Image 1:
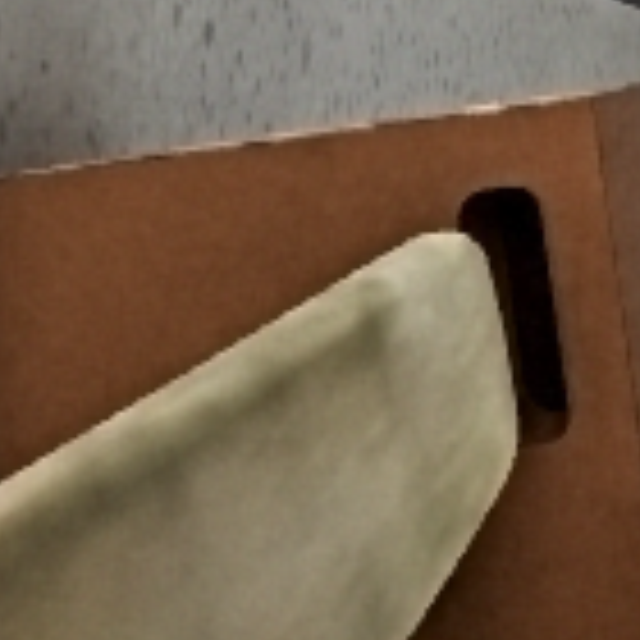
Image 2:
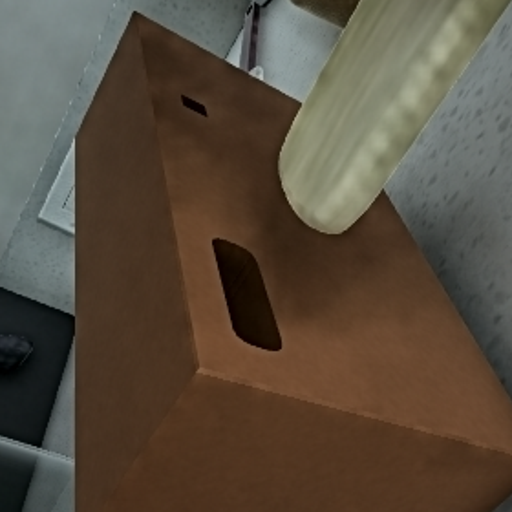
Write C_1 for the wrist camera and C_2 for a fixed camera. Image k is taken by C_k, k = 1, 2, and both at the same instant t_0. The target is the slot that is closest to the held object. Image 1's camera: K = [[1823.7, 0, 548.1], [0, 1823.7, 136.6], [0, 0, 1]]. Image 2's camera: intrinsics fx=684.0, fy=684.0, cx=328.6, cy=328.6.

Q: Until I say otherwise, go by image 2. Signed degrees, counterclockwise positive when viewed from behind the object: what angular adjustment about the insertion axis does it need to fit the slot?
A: -2
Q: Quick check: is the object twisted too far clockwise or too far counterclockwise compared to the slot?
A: counterclockwise
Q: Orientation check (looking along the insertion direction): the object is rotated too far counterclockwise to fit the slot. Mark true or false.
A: True
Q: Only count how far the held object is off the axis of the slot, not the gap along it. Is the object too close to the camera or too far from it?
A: Too close
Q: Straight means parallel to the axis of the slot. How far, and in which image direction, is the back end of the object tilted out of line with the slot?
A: 2° to the left
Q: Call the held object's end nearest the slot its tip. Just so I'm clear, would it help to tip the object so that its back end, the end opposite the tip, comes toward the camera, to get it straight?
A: Yes
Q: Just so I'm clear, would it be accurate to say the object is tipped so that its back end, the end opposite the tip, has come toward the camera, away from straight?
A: No
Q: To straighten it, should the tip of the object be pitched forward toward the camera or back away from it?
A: The tip should be pitched back away from the camera.
